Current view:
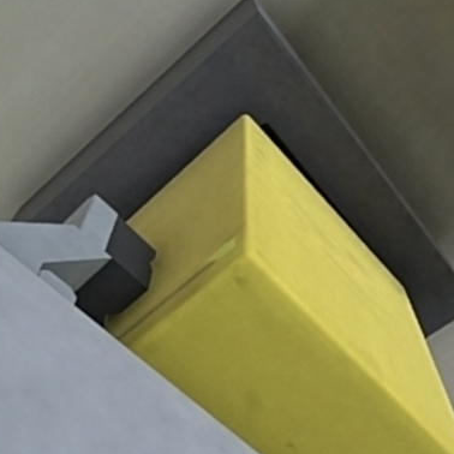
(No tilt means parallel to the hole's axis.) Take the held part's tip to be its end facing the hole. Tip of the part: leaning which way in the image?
Right
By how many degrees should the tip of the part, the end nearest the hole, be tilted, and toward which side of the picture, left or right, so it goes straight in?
2° to the left
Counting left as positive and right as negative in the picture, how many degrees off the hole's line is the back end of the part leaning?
2°
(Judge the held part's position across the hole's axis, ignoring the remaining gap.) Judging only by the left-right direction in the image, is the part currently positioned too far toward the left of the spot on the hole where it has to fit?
Yes
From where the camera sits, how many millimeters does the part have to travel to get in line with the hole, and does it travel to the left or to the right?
2.6 mm, to the right
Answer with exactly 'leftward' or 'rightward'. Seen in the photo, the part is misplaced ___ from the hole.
leftward
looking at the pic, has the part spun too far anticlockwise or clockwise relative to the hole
anticlockwise
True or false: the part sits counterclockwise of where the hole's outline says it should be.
True.
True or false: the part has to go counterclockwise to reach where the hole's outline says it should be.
False.
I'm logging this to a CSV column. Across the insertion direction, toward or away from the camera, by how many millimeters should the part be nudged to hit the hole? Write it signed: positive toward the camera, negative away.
-5.4
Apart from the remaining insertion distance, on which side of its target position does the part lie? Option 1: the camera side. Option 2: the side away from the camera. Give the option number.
1
